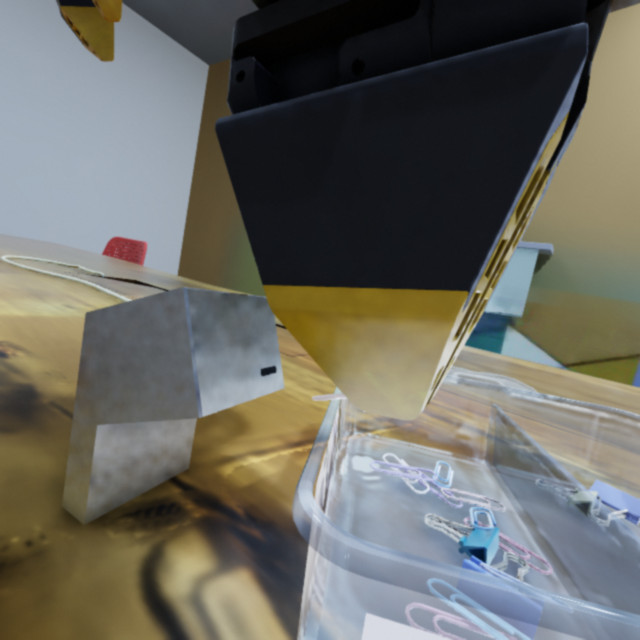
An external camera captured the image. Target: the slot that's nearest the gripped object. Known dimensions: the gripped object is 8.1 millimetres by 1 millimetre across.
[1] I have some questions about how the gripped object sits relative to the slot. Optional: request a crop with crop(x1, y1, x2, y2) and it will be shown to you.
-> crop(180, 320, 340, 480)
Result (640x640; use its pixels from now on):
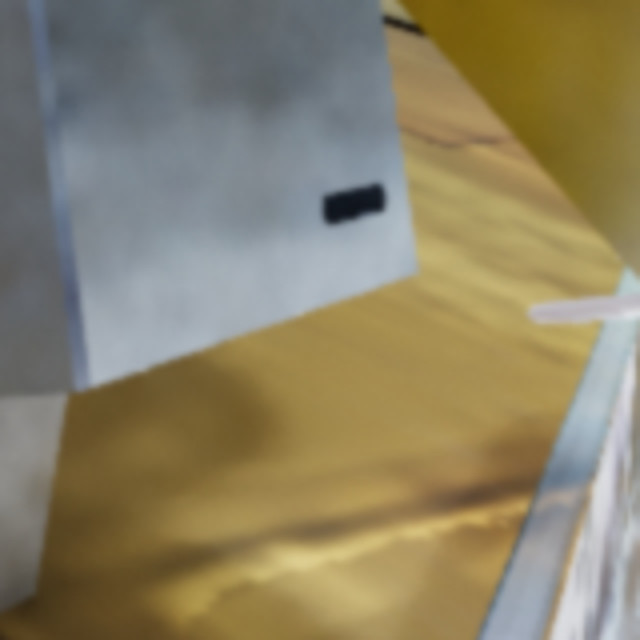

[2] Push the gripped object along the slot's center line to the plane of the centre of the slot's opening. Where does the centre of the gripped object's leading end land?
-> (329, 332)

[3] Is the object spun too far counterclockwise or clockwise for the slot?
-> Clockwise

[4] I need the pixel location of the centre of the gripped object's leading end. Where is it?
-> (535, 315)

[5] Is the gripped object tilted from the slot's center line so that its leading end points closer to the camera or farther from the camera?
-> Farther

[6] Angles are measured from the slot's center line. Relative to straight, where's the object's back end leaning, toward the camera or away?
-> It's leaning toward the camera.

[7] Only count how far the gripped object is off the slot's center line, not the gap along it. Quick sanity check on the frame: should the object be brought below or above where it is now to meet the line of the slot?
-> Above

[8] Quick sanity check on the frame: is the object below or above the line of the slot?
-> Below

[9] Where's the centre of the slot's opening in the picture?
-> (355, 203)

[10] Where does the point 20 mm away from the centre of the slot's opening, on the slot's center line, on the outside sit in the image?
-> (588, 175)

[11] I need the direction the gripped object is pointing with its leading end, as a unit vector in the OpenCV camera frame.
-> [-0.86, 0.19, 0.47]

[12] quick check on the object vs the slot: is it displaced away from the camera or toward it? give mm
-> toward the camera, 4.9 mm

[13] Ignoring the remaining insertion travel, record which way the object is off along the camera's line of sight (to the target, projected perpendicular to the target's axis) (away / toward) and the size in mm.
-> Toward, 4.9 mm

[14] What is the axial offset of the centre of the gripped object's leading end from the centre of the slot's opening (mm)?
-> 17.0 mm
